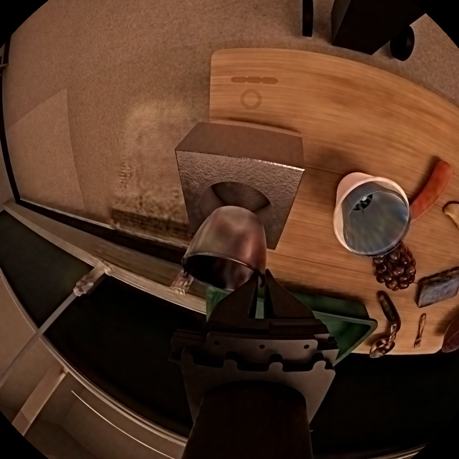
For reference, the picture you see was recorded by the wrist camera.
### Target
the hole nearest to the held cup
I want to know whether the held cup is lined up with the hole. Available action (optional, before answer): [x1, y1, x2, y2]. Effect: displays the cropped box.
[130, 140, 310, 320]
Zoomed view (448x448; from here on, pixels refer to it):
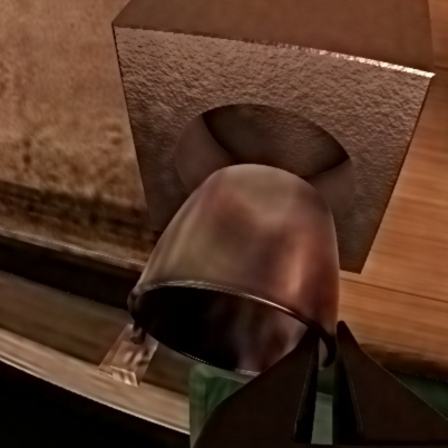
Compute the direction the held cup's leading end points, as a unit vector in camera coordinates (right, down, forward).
[0.24, -0.79, 0.56]
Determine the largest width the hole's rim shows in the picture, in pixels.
187
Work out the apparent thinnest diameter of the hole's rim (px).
123
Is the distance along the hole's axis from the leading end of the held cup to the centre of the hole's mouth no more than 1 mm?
No
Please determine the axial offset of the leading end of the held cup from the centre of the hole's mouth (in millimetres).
5.1
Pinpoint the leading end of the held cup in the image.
(265, 206)
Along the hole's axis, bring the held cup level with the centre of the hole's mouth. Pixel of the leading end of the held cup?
(268, 197)
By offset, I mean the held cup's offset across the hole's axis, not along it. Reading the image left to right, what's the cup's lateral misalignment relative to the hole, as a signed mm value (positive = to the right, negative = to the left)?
+4.2 mm
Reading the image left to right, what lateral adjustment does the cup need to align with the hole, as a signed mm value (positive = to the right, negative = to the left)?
-4.2 mm
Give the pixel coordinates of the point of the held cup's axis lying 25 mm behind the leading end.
(251, 259)
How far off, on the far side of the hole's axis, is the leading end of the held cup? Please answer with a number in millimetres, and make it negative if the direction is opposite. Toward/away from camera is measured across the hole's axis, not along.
11.3
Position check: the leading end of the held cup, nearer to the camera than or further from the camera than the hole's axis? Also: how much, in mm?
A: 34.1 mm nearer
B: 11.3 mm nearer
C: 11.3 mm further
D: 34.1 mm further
C
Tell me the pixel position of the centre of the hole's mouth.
(263, 176)
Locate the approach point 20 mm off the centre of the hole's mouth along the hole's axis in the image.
(251, 217)
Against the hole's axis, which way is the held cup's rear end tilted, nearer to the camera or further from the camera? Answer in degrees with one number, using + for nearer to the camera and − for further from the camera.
-1
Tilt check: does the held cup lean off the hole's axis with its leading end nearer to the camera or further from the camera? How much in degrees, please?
1° nearer
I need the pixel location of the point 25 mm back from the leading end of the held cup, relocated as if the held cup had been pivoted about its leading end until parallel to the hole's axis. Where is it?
(251, 258)
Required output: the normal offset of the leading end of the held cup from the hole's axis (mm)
12.1
